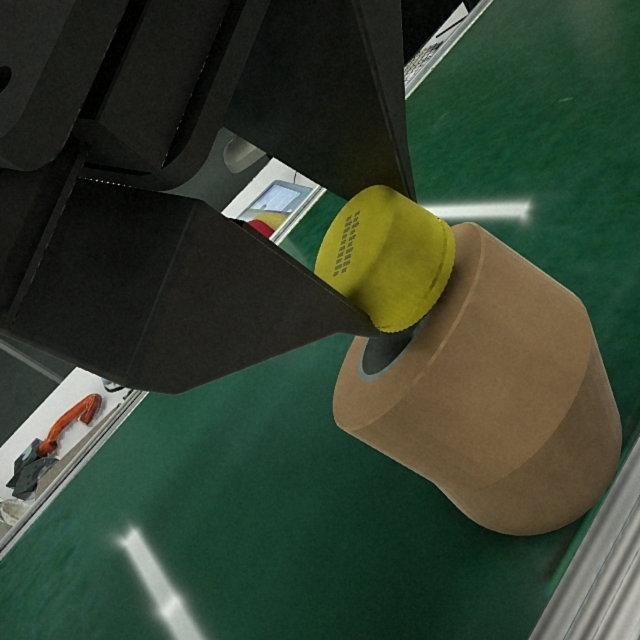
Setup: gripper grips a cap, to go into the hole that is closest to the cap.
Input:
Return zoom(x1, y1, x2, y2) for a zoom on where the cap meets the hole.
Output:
zoom(290, 100, 580, 390)
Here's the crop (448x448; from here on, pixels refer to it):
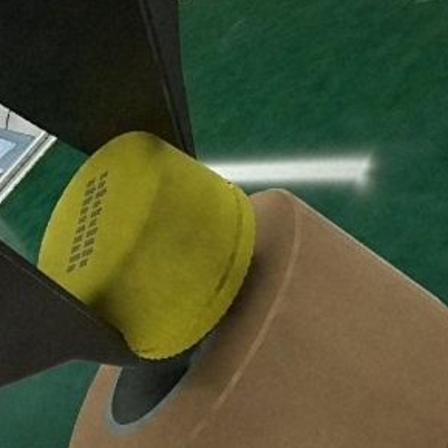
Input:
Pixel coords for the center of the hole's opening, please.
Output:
[165, 343]
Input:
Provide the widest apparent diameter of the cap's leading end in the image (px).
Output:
195 px
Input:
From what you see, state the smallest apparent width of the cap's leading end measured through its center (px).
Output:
109 px
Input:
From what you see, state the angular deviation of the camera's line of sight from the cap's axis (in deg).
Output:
56°
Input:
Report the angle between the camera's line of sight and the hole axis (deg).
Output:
72°
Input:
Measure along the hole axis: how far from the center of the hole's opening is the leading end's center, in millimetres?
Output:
8 mm
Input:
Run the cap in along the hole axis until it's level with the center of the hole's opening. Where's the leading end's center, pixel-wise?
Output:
[217, 294]
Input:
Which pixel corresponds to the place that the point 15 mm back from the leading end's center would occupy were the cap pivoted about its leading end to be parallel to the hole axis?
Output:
[107, 220]
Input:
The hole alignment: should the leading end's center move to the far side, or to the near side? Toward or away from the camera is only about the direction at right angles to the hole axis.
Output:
Far side
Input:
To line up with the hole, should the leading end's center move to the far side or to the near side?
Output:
Far side
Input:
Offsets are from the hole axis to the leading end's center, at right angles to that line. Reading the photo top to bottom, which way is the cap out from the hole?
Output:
Toward the top
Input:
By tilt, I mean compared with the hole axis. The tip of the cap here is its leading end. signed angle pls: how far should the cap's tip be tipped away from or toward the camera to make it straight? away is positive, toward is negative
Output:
-18°
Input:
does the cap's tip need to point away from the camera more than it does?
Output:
no
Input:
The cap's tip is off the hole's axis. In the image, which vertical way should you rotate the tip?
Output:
Down
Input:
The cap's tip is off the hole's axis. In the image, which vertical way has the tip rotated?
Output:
Up
